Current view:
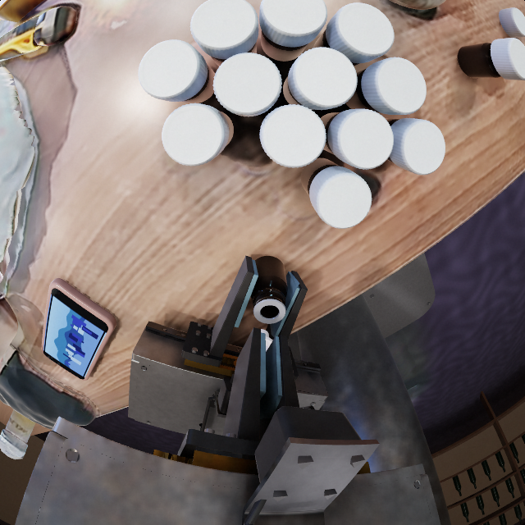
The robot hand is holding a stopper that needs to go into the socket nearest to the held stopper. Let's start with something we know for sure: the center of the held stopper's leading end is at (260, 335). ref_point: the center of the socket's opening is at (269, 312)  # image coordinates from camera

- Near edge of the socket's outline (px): (269, 305)
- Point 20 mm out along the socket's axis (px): (271, 338)
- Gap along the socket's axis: 2.6 mm
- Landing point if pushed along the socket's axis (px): (260, 332)

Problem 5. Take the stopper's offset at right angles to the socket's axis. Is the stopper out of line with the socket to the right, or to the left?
left

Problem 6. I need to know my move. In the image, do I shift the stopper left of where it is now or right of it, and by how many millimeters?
Right of it, 5.8 mm

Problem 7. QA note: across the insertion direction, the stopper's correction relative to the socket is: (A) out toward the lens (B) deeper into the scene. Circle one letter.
A

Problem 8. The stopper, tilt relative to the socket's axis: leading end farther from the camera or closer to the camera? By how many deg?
Farther, 5 degrees
